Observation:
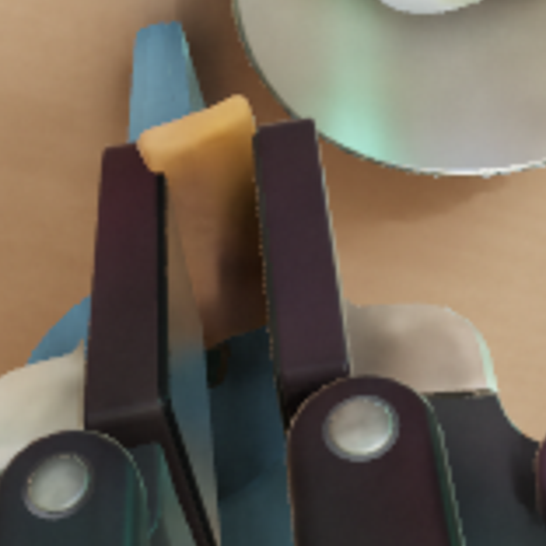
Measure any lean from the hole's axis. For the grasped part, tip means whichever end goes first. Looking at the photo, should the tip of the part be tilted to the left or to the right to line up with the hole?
To the right.
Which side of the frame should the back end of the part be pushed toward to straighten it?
Left
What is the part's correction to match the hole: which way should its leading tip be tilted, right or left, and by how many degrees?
Right, 5 degrees
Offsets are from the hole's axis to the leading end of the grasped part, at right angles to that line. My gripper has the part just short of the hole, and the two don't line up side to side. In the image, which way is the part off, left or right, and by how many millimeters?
Right, 9 mm
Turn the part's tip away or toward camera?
away
